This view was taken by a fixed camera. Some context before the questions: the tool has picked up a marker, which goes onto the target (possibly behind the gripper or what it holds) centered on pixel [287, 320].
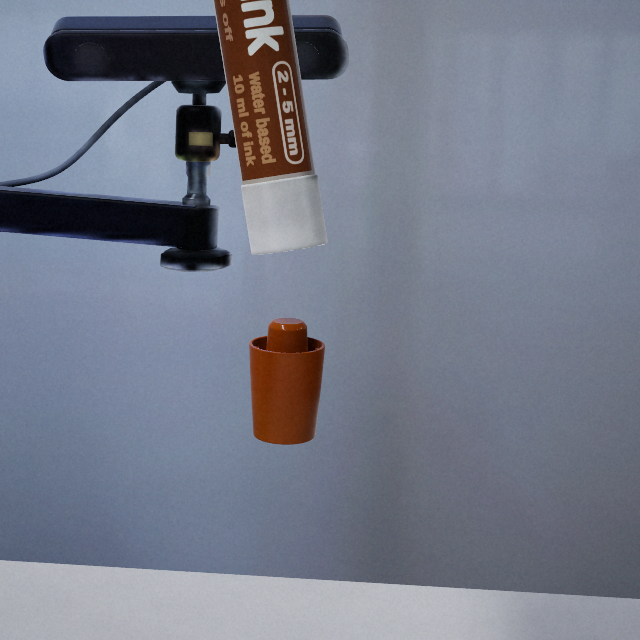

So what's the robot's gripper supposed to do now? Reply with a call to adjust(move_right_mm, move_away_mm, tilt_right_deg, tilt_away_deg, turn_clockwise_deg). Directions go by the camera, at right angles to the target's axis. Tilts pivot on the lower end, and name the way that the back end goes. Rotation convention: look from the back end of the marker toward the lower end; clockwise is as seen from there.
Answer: adjust(0.0, -0.3, 10, -6, 0)
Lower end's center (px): (289, 248)
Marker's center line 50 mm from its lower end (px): (256, 32)
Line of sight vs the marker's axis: 87 degrees
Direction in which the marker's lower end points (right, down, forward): [0.15, 0.98, 0.11]
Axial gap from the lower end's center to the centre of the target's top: 17.1 mm
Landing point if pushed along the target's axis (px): (287, 320)
